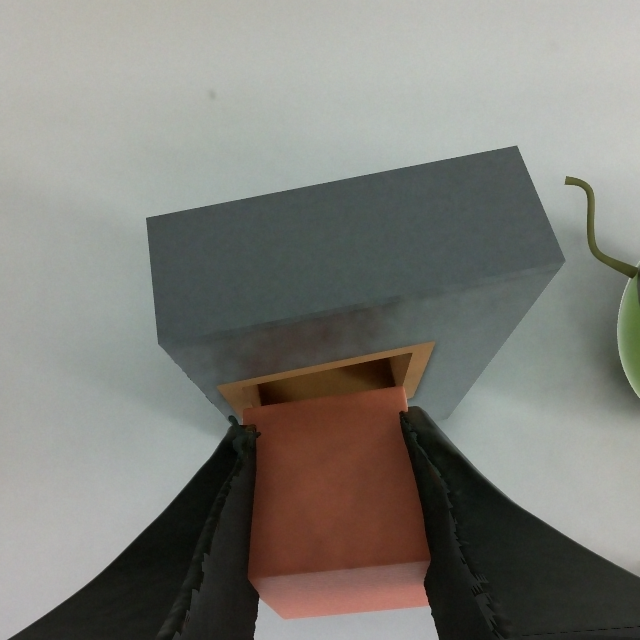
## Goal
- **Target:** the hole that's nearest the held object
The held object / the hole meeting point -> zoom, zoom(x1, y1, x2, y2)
zoom(190, 300, 530, 640)
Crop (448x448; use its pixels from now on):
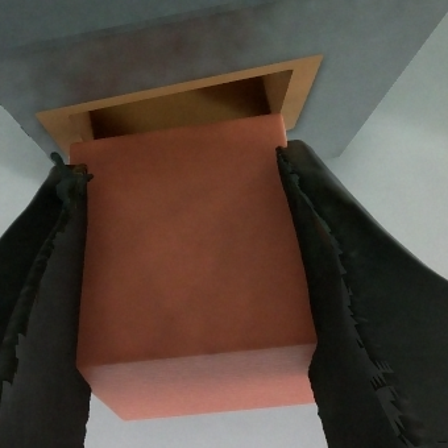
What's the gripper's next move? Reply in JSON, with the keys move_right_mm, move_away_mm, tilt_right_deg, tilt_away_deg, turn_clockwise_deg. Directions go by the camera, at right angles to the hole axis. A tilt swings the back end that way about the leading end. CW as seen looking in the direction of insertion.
{"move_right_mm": 0.4, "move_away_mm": -2.6, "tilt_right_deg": 7, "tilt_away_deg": 17, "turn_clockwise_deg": 7}
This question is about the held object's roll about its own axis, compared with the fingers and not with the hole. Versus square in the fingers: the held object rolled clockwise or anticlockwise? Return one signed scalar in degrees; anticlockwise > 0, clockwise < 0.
7
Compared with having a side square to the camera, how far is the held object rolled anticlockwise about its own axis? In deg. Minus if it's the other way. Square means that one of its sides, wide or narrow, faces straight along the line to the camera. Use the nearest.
9
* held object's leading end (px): [193, 176]
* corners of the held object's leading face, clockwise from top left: [68, 141], [281, 110], [298, 205], [123, 228]
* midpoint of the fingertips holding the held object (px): [184, 195]
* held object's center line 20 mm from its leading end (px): [200, 288]
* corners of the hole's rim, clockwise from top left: [65, 115], [294, 68], [275, 127], [97, 164]
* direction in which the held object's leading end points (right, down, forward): [-0.04, -0.77, 0.63]
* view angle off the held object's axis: 62°
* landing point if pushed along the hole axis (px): [182, 126]
